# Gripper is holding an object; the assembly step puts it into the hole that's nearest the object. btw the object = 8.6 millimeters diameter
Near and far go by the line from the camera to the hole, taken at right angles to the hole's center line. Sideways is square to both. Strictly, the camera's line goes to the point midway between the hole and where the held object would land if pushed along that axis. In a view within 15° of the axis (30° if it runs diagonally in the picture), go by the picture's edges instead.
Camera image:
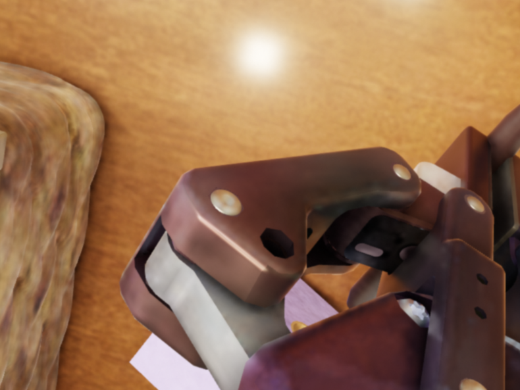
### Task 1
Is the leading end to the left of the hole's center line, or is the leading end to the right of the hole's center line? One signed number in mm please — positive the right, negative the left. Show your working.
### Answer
Leading end at (353, 305), hole at (305, 334)
Gap along the axis ≈ 16.9 mm
Pushed straight in, it lands at (321, 341)
Its miss has a component of 16.8 px to the right
Scale that way ≈ 3.12 px/mm
Offset = 16.8 / 3.12 = 5.4 mm
Answer: 5.4
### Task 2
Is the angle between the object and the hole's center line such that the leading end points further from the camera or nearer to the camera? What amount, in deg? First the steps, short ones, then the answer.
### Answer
If it were straight, the object would be seen about 66° from end-on
It's seen about 51° from end-on
Its rear end leans 66 - 51 = 15° nearer to the camera, so its leading end points further from the camera
Answer: Further, 15 degrees
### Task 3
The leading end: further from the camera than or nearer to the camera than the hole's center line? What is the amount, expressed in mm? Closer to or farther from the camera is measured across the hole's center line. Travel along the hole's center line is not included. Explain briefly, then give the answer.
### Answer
Leading end at (353, 305), hole at (305, 334)
Gap along the axis ≈ 16.9 mm
Pushed straight in, it lands at (321, 341)
Its miss has a component of 6.7 px further from the camera
Scale that way ≈ 1.46 px/mm
Offset = 6.7 / 1.46 = 4.6 mm
Answer: Further, 4.6 mm
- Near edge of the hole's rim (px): (300, 339)
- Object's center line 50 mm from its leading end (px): (447, 203)
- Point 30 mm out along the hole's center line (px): (362, 269)
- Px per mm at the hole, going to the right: 3.1
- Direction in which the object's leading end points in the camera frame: [-0.51, 0.69, 0.52]
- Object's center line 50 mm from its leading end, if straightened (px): (456, 191)
